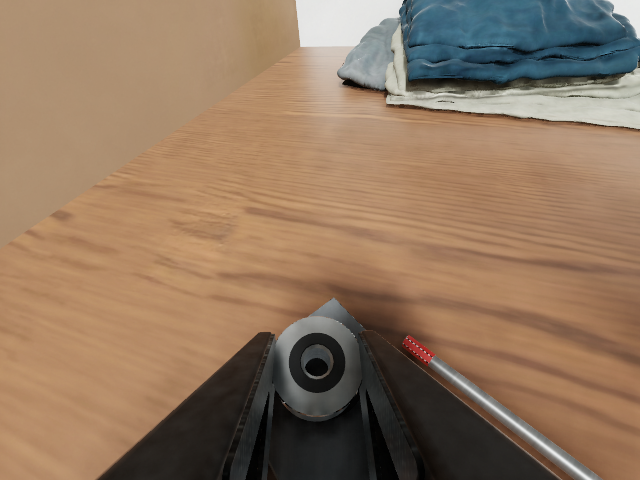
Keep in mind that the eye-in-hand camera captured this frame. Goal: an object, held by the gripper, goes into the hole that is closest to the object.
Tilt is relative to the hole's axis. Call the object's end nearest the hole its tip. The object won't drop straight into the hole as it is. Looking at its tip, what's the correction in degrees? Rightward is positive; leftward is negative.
+4°

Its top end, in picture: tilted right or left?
right

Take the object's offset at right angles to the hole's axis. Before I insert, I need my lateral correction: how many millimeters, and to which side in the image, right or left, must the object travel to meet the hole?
3 mm, right

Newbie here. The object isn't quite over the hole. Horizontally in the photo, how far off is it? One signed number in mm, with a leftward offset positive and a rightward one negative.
+3 mm

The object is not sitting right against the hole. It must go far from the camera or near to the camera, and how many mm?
Far from the camera, by 1 mm.

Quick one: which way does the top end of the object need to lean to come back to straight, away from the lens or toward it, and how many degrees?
Away from the lens, 6°

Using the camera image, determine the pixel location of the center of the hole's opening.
(324, 371)

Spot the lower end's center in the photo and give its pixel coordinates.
(316, 371)

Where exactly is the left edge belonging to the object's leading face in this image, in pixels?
(274, 381)

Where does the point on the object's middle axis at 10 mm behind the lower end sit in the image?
(316, 364)

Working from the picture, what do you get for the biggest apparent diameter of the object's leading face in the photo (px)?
92

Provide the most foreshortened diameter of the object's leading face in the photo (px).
84

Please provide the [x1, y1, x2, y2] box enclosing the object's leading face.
[274, 330, 358, 421]

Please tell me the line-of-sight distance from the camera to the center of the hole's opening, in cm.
11.4 cm

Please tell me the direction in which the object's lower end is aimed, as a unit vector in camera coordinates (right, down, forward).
[-0.03, 0.62, 0.78]

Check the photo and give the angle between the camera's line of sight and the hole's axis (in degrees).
18

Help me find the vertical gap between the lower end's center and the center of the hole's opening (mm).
6

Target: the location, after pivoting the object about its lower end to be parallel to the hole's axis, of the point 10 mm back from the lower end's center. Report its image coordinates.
(314, 361)

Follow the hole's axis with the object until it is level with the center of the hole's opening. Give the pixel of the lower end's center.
(317, 377)

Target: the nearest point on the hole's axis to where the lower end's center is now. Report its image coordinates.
(323, 365)
